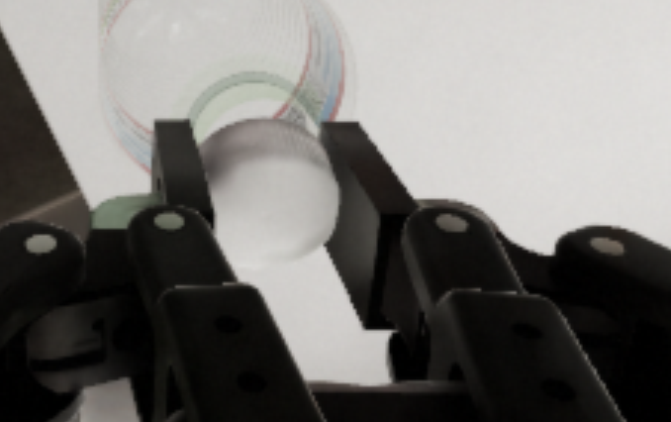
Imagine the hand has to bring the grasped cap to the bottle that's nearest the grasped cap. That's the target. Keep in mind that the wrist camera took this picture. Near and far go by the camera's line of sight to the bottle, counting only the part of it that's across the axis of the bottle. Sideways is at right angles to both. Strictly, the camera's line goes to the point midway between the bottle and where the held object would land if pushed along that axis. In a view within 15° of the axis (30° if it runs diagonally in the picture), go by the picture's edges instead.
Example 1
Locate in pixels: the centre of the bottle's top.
(252, 139)

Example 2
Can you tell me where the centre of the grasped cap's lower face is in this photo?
(256, 177)

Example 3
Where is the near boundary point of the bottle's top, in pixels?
(224, 79)

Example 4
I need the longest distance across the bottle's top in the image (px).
140 px

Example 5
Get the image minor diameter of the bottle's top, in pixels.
126 px

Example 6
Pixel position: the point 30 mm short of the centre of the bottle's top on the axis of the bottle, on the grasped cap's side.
(281, 200)

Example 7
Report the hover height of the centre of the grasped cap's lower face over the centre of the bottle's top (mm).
14.0 mm

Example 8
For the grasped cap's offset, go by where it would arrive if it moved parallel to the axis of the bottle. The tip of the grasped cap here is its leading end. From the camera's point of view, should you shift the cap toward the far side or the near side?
The near side

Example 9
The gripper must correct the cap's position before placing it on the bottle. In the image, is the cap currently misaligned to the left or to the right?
To the left

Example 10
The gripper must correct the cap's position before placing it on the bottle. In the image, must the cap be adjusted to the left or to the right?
To the right

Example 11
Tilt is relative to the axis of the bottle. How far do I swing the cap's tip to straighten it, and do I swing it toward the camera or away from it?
14°, away from the camera

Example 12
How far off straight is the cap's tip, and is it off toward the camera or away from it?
14°, toward the camera
